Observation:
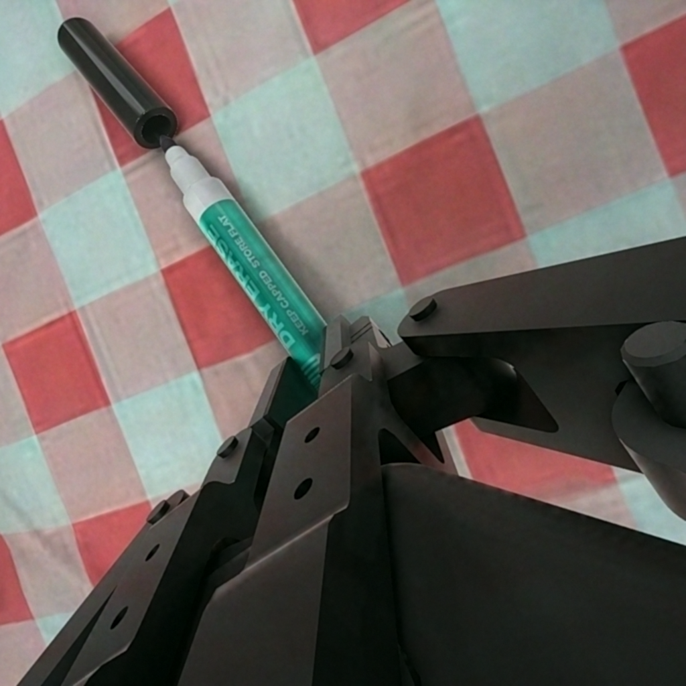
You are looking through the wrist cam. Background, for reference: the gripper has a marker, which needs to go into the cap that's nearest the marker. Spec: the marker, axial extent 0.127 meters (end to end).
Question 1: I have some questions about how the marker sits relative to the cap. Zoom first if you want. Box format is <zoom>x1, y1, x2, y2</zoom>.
<zoom>120, 100, 230, 210</zoom>
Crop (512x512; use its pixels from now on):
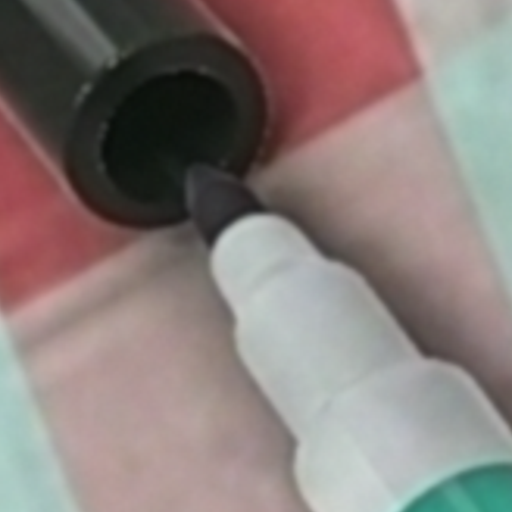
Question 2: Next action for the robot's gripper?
Swing the marker's back end 4° right and 4° farther from the camera, pivoting on its leading end. Then slide it straight in.
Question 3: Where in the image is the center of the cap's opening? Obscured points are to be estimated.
(172, 138)
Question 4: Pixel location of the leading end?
(195, 171)
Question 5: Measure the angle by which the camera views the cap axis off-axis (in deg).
50
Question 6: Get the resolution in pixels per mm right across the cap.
13.7
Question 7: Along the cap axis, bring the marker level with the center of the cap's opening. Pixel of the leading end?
(182, 154)
